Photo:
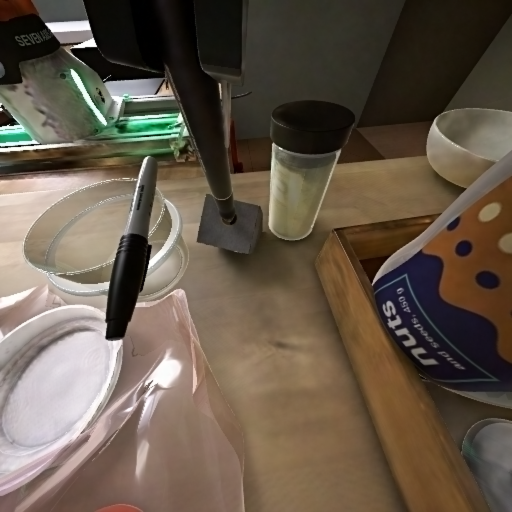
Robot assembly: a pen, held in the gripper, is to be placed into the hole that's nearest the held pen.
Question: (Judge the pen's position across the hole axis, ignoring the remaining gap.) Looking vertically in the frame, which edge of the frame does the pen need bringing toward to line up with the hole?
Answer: The top edge
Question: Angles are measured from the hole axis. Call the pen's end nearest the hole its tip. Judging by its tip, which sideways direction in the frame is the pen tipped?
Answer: Left
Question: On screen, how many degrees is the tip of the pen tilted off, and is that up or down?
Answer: 11°, down
